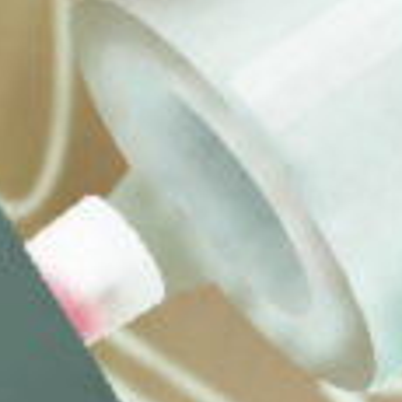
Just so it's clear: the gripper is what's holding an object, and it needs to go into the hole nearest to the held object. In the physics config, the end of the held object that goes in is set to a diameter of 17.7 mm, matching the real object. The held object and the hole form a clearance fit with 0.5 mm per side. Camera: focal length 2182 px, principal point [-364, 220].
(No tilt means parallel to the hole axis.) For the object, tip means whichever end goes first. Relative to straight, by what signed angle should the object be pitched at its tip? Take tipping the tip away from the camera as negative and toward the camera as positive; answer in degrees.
+4°
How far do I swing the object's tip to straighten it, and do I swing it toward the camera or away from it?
4°, toward the camera
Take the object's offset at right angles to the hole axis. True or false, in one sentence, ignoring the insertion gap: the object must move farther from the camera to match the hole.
False, it must not move farther from the camera.
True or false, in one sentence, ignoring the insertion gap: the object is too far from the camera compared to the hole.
True, it is too far from the camera.
